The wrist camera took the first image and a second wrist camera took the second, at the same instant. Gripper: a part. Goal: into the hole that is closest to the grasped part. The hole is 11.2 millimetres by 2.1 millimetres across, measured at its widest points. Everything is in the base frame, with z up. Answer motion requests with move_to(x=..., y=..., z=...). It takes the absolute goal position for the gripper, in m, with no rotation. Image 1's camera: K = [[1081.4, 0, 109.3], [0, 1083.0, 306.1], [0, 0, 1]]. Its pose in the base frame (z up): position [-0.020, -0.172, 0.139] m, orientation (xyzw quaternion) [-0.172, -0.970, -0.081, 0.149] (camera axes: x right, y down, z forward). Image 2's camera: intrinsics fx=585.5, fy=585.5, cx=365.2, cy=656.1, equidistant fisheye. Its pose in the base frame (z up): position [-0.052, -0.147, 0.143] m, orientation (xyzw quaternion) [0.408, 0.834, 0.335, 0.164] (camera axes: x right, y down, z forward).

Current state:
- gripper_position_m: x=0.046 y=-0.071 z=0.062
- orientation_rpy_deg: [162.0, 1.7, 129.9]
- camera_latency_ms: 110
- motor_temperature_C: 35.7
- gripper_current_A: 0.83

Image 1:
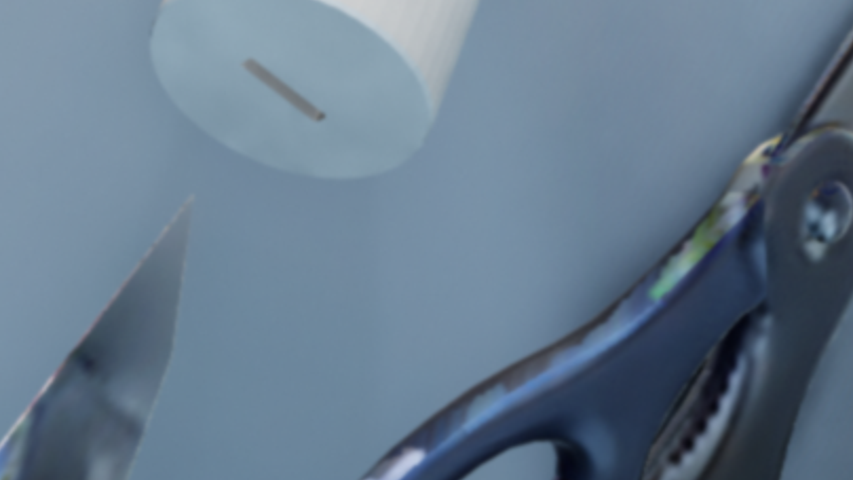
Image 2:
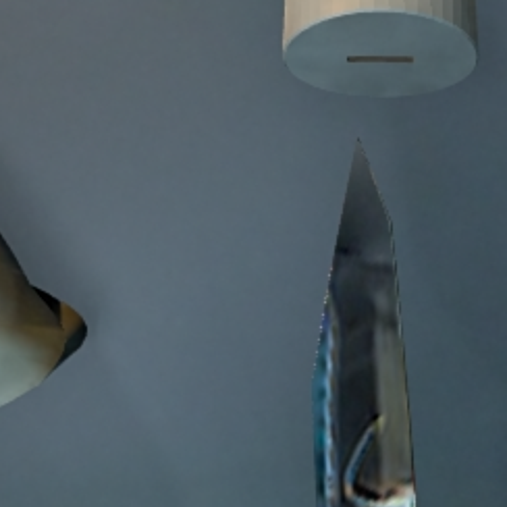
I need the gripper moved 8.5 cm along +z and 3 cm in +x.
move_to(x=0.076, y=-0.071, z=0.147)
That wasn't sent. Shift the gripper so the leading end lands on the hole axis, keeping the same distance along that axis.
move_to(x=0.043, y=-0.068, z=0.064)
